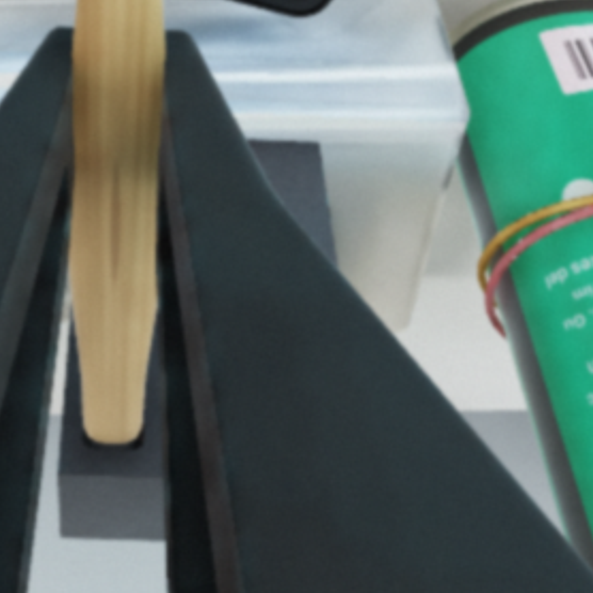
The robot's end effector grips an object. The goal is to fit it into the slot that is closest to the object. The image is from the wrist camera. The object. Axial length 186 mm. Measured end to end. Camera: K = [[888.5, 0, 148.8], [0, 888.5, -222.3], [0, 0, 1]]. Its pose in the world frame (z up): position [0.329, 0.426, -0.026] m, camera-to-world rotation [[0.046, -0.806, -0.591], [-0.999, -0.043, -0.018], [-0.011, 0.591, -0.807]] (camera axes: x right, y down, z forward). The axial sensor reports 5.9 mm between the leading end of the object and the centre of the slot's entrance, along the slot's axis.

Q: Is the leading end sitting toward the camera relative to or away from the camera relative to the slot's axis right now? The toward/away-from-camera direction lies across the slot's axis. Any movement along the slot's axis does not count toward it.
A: Toward
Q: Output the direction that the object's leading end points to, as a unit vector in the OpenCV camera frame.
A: [-0.03, 0.82, 0.58]
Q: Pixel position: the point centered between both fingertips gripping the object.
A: (119, 67)
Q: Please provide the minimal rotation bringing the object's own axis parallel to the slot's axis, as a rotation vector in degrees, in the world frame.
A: [0, -1, -1]
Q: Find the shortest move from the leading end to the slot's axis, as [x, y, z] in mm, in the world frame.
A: [0.0, -0.2, -2.2]
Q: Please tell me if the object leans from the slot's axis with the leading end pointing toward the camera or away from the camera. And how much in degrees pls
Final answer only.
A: Toward, 1 degree
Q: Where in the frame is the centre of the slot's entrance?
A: (113, 432)
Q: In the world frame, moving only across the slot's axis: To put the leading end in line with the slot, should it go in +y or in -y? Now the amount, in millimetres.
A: 0 mm
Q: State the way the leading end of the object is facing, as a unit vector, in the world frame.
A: [-1.00, -0.01, 0.02]
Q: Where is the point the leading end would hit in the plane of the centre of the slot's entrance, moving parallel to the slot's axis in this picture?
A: (111, 447)
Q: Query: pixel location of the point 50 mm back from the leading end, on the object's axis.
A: (115, 299)
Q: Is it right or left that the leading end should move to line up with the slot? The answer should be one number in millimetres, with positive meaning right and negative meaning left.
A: 0
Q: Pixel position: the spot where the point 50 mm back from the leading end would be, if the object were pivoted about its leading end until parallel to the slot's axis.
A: (120, 306)
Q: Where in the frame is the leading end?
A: (112, 435)
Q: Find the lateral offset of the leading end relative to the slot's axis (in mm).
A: 2 mm
